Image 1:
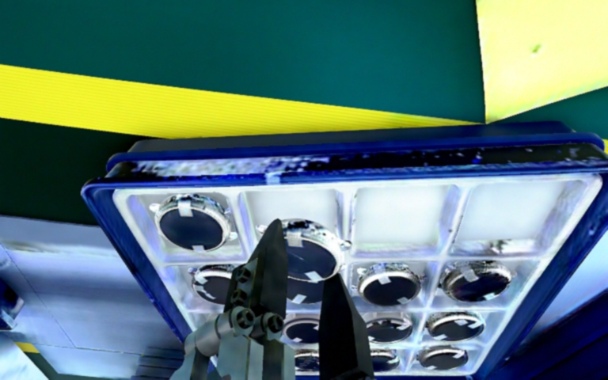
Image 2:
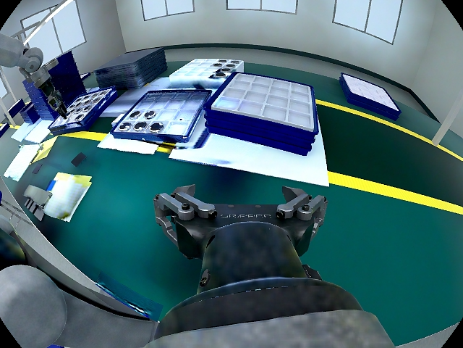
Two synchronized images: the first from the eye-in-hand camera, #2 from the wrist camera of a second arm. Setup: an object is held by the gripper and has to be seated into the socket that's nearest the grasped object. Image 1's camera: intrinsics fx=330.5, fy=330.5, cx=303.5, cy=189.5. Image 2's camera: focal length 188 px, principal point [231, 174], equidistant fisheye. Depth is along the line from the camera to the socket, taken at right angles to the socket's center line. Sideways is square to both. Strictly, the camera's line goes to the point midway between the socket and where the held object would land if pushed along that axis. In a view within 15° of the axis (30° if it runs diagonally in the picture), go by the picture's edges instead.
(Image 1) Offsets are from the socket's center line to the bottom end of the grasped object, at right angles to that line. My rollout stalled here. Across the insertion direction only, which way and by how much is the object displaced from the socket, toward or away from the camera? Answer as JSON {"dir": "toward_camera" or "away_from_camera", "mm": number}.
{"dir": "toward_camera", "mm": 7.6}
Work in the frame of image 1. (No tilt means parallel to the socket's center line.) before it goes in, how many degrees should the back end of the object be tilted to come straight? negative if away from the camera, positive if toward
+4.5°
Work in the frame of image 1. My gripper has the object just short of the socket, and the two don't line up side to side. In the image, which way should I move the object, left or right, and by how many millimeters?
Left, 7.3 mm
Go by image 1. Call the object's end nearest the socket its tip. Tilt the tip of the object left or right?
Left
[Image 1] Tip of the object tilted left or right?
Right
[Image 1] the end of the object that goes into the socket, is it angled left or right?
right
